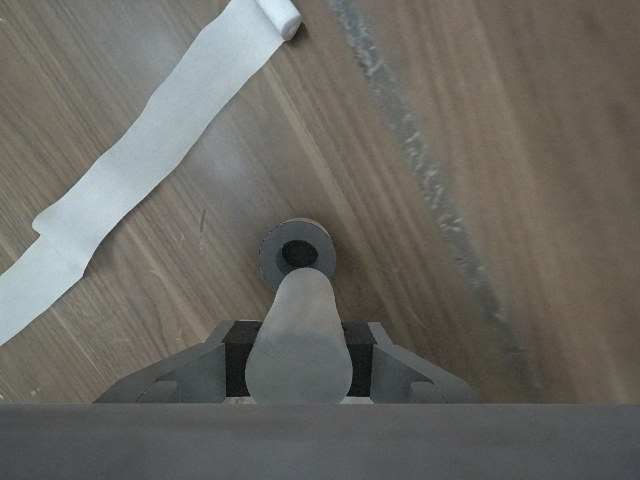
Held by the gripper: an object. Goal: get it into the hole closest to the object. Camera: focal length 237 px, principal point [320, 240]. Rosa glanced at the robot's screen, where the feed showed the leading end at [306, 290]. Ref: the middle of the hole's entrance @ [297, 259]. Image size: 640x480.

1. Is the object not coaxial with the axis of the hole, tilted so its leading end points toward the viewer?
no
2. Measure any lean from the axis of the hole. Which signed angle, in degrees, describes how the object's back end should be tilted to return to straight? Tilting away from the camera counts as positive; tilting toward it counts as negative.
+2.6°
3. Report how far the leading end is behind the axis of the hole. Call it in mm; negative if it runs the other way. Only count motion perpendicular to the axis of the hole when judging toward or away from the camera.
+9.5
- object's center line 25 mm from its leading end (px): [304, 305]
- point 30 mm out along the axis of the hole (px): [294, 270]
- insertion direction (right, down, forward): [-0.02, -0.14, 0.99]
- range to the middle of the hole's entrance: 17.9 cm
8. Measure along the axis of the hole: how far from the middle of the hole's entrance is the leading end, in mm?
Can't tell exactly when looking along the axis: about 20 to 39 mm. A look from the side would help.
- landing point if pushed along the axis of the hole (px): [307, 274]
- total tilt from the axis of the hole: 2.6°
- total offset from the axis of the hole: 13.6 mm
